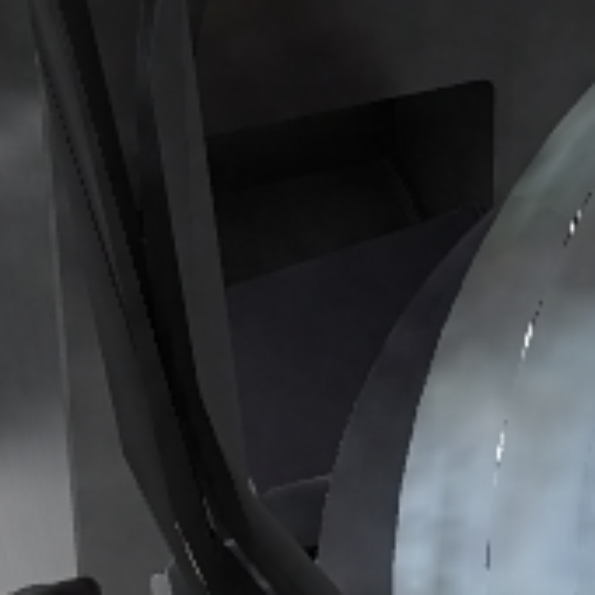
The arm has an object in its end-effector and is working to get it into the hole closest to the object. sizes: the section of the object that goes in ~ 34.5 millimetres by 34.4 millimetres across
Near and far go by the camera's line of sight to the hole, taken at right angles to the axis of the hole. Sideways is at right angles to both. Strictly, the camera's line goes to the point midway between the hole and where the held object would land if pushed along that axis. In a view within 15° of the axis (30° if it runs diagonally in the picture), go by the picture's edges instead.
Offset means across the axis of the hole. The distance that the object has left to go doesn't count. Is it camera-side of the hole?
No.

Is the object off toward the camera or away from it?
away

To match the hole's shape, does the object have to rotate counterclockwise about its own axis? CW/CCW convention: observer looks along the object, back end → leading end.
No

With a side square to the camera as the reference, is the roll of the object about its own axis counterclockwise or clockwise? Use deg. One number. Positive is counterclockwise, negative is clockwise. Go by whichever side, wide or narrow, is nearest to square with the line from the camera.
-7

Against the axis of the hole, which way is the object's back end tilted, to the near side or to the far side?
Far side

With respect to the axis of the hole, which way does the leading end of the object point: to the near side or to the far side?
Near side
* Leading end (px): (337,347)
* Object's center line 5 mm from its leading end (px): (352,385)
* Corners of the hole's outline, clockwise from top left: (128,152), (495,76), (490,353), (145,427)
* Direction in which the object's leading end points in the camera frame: [-0.25, -0.78, 0.58]
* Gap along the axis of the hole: 6 mm
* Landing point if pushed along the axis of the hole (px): (320,309)
